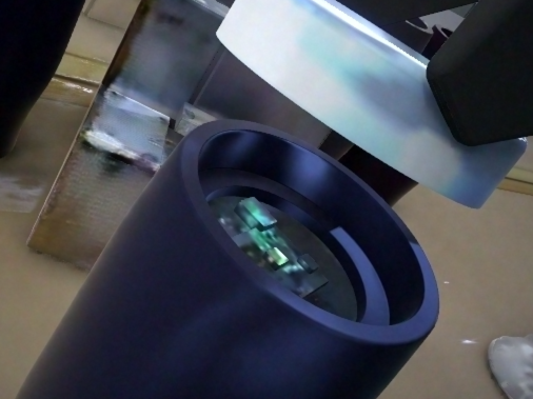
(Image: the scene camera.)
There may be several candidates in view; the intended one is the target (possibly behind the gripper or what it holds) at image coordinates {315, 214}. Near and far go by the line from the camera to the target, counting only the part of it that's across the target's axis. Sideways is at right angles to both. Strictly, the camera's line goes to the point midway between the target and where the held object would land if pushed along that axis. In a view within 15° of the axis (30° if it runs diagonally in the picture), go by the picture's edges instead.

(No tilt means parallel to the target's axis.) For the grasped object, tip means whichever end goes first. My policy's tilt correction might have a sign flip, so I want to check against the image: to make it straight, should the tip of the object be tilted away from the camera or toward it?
The tip should be tilted away from the camera.
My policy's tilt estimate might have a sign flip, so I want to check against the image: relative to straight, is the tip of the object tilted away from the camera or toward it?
The tip is tilted toward the camera.
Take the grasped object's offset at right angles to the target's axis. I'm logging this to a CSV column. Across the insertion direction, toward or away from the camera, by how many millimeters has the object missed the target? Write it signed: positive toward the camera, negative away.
13.4
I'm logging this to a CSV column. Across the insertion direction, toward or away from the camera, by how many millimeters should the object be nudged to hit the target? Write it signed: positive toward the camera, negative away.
-13.4
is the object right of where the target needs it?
no
